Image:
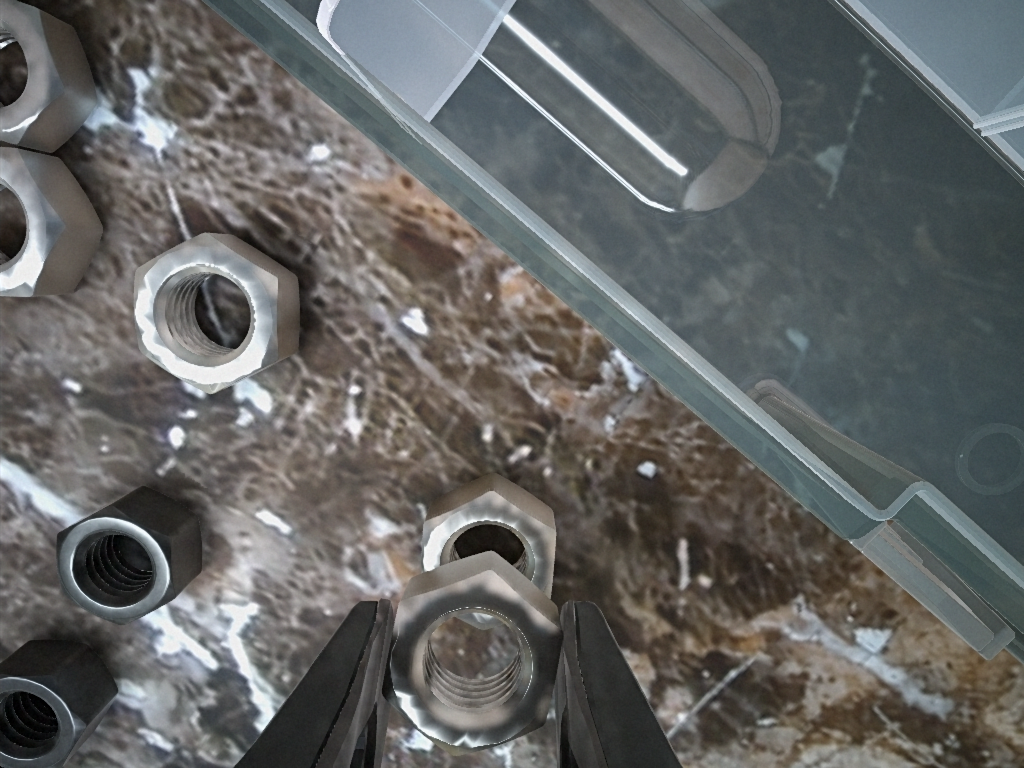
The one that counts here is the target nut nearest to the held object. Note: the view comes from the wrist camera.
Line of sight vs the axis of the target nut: 26.7°
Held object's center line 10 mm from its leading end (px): (472, 659)
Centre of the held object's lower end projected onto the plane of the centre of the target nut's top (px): (480, 588)
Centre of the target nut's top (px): (487, 564)
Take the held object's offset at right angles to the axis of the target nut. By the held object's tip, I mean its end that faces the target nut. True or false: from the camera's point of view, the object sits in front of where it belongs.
False
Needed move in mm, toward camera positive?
4.7 mm
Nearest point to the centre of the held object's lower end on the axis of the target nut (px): (483, 605)
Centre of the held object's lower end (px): (475, 631)
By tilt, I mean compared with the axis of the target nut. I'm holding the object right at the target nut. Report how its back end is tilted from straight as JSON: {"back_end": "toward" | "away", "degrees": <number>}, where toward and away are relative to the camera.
{"back_end": "toward", "degrees": 9.9}
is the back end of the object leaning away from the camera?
no
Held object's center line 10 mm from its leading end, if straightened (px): (471, 671)
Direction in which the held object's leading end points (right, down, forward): [-0.02, -0.02, 1.00]
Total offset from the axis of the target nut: 4.8 mm
